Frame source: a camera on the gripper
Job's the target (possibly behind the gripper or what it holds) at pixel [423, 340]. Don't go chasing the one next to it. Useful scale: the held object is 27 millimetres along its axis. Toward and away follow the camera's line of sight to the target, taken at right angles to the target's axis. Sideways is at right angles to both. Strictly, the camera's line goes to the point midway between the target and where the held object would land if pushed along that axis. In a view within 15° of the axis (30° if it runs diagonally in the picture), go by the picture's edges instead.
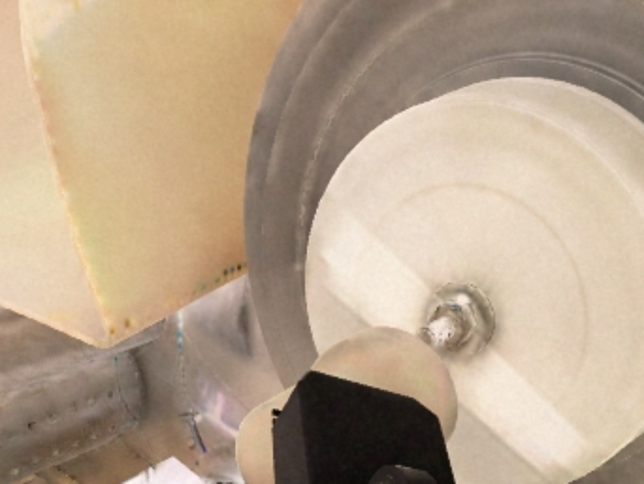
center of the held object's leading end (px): (393, 395)
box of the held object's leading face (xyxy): [333, 325, 459, 460]
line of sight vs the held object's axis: 37 deg
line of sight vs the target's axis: 34 deg
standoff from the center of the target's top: 29.2 mm
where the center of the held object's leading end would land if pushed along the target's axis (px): (475, 341)

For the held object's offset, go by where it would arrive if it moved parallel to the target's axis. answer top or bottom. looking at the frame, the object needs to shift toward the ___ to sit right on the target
top

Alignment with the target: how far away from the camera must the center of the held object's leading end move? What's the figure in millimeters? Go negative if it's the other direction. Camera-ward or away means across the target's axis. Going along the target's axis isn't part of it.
9.7

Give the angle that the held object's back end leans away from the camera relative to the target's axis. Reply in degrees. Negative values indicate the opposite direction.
-1
